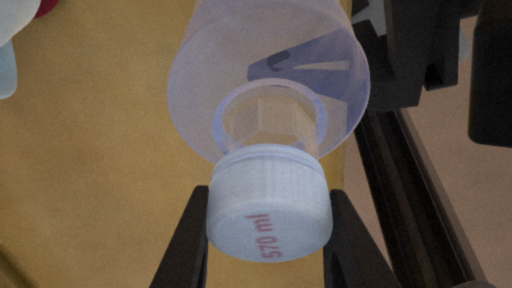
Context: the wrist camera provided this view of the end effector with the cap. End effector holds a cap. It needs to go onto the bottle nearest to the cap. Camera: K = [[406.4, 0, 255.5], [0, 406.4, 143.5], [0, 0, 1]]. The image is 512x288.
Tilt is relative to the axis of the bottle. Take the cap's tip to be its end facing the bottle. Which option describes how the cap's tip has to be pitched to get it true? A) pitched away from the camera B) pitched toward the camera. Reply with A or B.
A
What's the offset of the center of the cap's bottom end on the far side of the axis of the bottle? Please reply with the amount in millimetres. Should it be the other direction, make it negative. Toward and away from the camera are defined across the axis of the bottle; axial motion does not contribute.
2.1
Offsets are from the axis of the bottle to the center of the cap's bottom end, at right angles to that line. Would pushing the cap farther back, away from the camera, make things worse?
Yes
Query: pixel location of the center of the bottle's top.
(271, 164)
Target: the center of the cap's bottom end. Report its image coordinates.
(267, 178)
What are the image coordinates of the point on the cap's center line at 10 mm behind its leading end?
(268, 209)
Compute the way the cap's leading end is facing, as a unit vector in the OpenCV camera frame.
[0.00, -0.76, 0.65]
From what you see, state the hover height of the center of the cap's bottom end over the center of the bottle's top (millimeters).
3.6
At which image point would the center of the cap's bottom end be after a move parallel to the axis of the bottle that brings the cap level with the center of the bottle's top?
(267, 170)
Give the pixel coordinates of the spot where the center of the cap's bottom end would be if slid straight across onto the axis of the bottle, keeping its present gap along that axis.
(271, 173)
